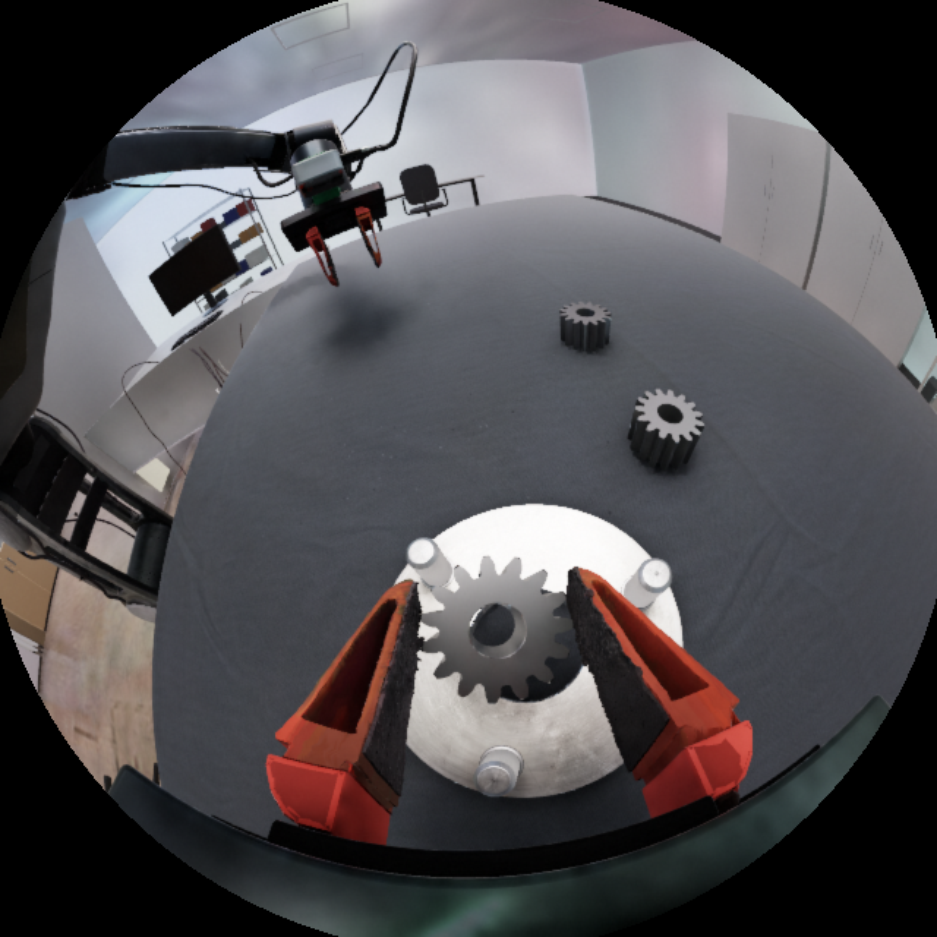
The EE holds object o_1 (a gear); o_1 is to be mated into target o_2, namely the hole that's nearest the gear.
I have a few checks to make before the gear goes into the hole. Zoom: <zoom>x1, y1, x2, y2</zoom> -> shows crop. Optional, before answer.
<zoom>350, 490, 670, 810</zoom>
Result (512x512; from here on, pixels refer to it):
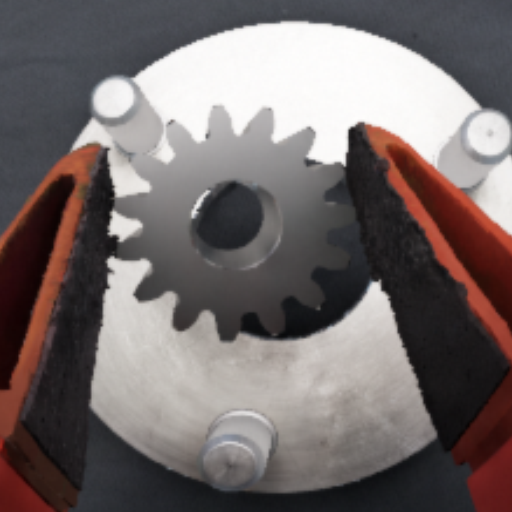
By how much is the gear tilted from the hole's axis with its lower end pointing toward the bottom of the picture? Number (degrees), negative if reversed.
-14.2
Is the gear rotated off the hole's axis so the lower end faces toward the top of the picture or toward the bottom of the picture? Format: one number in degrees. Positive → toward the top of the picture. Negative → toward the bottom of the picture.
14.2
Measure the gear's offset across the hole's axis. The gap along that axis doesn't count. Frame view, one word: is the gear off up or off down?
up
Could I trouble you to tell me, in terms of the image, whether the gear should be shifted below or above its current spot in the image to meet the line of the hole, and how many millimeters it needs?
Below, 4 mm
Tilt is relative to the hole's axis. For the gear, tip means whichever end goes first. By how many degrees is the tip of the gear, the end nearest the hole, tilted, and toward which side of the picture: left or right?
9.4° to the left
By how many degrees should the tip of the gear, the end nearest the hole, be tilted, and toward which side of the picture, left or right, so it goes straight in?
9.4° to the right
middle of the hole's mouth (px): (283, 246)
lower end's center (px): (227, 215)
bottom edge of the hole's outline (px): (287, 340)
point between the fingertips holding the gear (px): (231, 180)
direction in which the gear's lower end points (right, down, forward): [0.02, 0.39, 0.92]
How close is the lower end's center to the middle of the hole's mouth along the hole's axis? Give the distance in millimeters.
Hard to tell from nearly end-on: about 21 to 37 mm. A look from the side would help.
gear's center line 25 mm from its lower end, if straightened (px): (210, 190)
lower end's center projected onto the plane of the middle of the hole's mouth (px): (241, 234)
